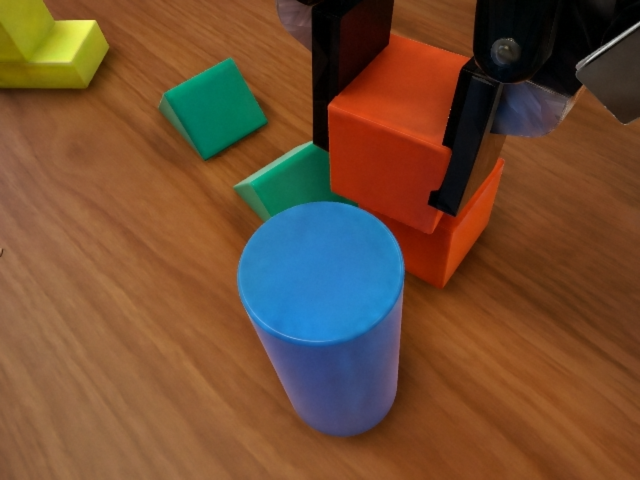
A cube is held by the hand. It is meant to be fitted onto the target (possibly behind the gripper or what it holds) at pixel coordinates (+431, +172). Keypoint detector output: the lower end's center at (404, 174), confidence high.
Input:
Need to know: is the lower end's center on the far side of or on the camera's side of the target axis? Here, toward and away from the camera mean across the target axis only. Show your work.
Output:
Lower end at (404, 174), target at (431, 172)
Gap along the axis ≈ 2.3 mm
Pushed straight on, it lands at (403, 180)
Its miss has a component of 9.6 px towards the camera
Scale that way ≈ 2.81 px/mm
Offset = 9.6 / 2.81 = 3.4 mm
Final answer: Camera's side

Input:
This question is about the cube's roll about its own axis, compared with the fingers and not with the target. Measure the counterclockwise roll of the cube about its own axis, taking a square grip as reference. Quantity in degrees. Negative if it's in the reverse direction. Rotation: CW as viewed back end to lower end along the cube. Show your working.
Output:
Across its lower end, its midline runs from (356, 155) to (454, 195)
Square in the fingers, that would run from (359, 152) to (452, 198)
So it's rolled about 5° counterclockwise
Final answer: 5

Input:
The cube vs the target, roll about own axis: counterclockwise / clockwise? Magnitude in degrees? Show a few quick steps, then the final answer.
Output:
Across its lower end, its midline runs from (356, 155) to (454, 195)
Matched to the target, that would run from (359, 151) to (451, 199)
So it's rolled about 6° counterclockwise
Final answer: 6° counterclockwise

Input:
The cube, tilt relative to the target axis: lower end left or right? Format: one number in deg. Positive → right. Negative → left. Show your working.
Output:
Lower end at (404, 174)
20 mm back along its center line: (412, 118)
If it were straight, that would be at (406, 118)
The difference has a component of 5.4 px right
At about 4.32 px/mm, that's 5.4 / 4.32 = 1.2 mm
Its back end leans asin(1.2 / 20) = 3° that way, so its lower end points left
Final answer: -3

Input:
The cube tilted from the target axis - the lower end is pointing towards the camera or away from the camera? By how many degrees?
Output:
0°

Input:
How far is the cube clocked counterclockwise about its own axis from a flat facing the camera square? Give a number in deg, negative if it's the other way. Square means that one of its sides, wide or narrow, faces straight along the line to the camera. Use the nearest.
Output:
-19

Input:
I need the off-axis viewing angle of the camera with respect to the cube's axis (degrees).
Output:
41

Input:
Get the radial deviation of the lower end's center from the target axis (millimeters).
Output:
7.9
